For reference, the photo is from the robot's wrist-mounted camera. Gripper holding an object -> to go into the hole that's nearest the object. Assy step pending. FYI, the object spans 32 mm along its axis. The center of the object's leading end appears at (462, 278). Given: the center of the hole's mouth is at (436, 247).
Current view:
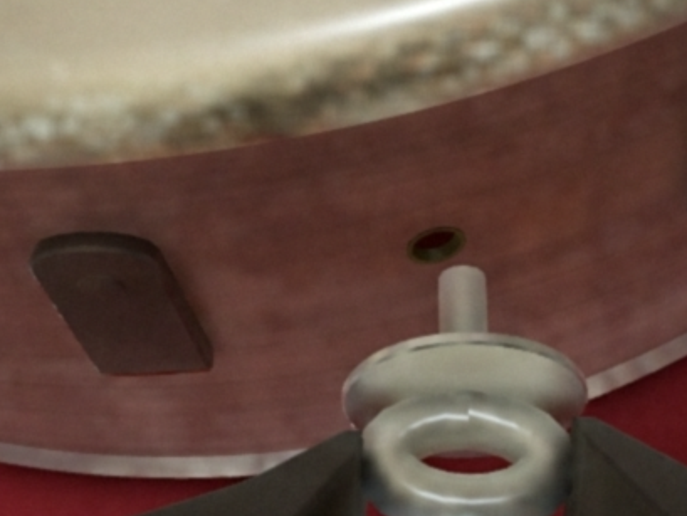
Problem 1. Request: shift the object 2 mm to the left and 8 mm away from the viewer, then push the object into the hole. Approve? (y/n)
No. Swing the object's tail end 12.5° to the right and 3.1° away from the viewer, pivoting on its leading end. Then make that move, and push it straight in.
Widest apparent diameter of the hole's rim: 49 px
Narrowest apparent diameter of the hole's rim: 26 px
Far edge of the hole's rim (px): (440, 259)
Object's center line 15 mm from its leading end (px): (465, 392)
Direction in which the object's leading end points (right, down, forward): [-0.03, -0.80, 0.60]
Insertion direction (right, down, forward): [-0.25, -0.79, 0.57]
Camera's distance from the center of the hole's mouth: 15.7 cm
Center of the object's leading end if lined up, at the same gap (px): (455, 314)
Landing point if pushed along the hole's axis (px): (442, 209)
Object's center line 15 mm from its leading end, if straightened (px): (494, 389)
